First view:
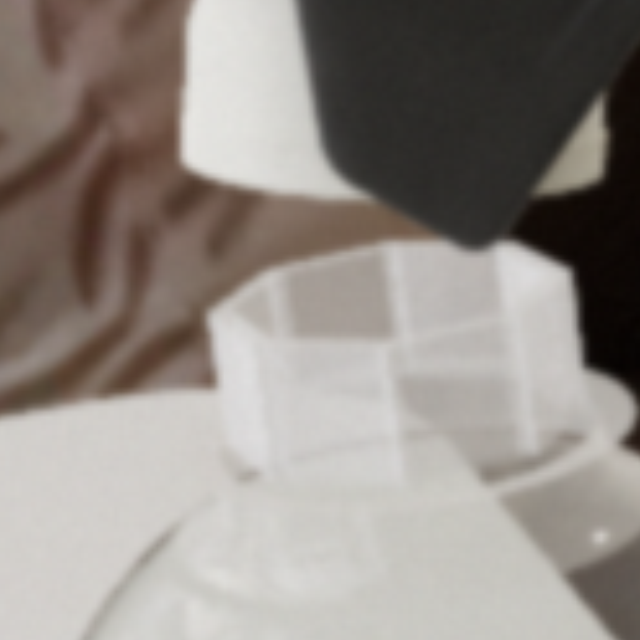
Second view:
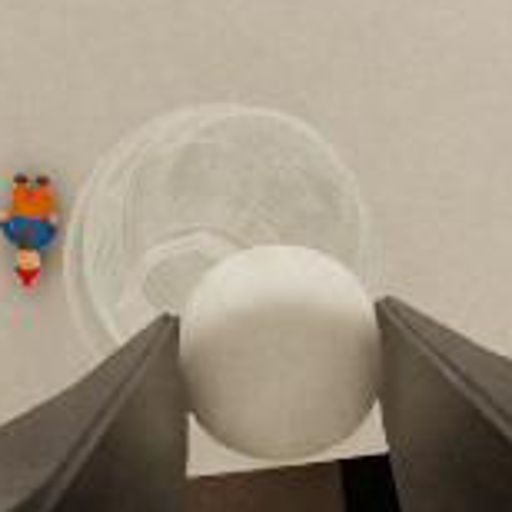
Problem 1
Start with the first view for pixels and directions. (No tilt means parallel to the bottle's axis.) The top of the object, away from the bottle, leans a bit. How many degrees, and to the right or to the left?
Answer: 9° to the right

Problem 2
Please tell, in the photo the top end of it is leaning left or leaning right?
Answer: right

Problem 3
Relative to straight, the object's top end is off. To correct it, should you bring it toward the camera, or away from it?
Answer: toward

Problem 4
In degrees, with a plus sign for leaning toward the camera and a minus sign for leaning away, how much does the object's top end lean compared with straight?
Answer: -4°

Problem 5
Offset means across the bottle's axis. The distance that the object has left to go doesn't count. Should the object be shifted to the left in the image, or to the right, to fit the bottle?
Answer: It should be shifted to the left.

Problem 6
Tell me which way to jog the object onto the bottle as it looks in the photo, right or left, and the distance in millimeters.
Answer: Left, 1 millimeter

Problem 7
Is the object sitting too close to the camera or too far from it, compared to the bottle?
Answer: Too far

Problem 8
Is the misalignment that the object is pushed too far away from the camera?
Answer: Yes

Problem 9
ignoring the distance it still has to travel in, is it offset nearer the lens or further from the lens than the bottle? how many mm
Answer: further from the lens, 13 mm
